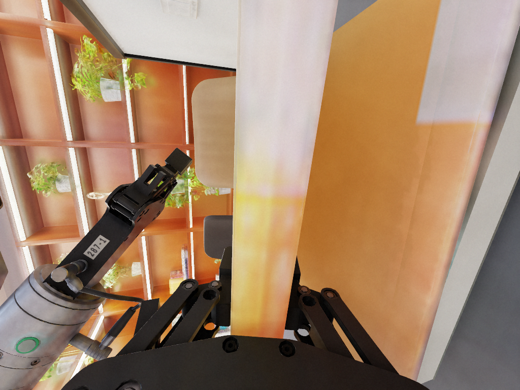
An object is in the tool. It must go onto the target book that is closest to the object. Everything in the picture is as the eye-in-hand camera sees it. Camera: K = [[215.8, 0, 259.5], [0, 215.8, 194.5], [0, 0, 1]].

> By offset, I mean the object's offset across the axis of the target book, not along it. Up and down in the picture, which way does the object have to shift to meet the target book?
Up
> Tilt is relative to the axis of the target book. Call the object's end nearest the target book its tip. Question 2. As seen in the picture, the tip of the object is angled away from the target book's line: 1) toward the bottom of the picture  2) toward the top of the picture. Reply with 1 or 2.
1
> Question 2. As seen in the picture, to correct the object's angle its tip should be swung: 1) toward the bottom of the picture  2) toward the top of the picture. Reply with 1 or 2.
2
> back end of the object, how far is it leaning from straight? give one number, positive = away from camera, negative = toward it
+15.9°
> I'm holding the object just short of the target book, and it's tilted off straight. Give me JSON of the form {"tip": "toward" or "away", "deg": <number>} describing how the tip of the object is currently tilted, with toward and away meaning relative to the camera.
{"tip": "toward", "deg": 15.9}
